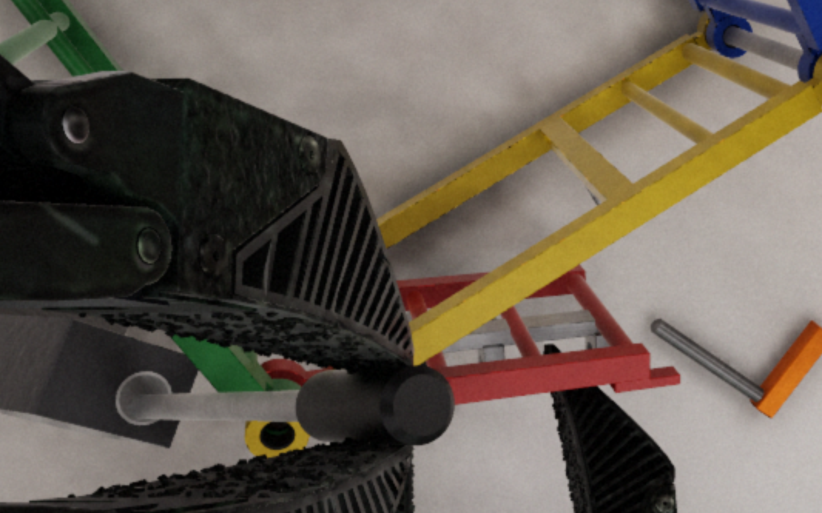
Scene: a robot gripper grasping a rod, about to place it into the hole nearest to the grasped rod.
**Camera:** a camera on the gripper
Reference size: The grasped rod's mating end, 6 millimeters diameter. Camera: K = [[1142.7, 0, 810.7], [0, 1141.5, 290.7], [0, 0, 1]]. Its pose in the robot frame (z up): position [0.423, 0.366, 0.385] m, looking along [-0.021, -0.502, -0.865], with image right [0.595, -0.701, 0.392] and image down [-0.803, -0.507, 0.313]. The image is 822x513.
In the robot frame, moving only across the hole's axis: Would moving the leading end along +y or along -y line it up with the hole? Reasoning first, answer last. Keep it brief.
Move down in the image ≈ -2.4 mm, along [-0.86, -0.32, 0.40]
Move farther from the camera ≈ 2.3 mm, along [0.14, -0.90, -0.42]
y: -2.4 × -0.32 + 2.3 × -0.9 = -1.3 mm
=> -y
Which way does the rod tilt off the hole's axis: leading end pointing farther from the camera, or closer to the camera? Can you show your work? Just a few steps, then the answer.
Leading end at (134, 406)
50 mm back along its center line: (208, 406)
If it were straight, that would be at (244, 421)
The difference has a component of 37.1 px closer to the camera
At about 4.39 px/mm, that's 37.1 / 4.39 = 8.5 mm
Its rear end leans asin(8.5 / 50) = 10° that way, so its leading end points farther from the camera
=> Farther
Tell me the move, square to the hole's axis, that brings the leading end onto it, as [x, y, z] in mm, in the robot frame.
[2.4, -1.3, -2.0]
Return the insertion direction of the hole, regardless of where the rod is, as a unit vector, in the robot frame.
[-0.50, 0.30, -0.81]
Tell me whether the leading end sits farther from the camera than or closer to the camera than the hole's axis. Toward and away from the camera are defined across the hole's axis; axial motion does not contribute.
Closer
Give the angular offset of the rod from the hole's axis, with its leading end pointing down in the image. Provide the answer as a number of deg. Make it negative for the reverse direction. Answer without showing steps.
3
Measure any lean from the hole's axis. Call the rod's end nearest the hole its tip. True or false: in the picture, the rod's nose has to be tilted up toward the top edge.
True
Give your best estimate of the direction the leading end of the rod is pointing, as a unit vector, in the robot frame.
[-0.50, 0.13, -0.85]
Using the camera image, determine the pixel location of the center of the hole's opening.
(144, 398)
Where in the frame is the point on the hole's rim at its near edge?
(119, 395)
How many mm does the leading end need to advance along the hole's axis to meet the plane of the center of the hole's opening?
0.9 mm
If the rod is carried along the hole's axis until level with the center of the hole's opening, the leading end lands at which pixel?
(132, 406)
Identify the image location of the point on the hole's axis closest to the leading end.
(146, 398)
